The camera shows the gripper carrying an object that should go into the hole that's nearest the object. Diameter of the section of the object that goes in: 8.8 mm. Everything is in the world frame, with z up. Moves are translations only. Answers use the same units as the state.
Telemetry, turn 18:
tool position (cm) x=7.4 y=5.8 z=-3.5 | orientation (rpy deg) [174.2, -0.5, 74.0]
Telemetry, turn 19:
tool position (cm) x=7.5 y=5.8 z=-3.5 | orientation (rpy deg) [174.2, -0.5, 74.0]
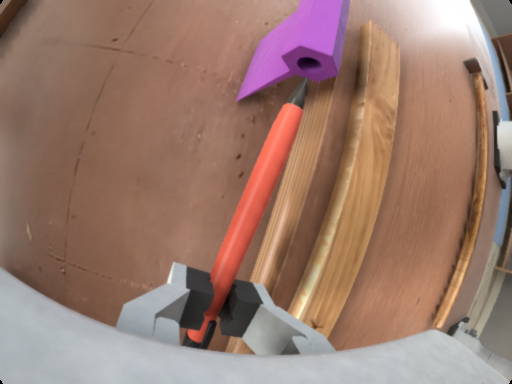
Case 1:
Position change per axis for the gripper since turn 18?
x=0.1 y=0.0 z=0.0
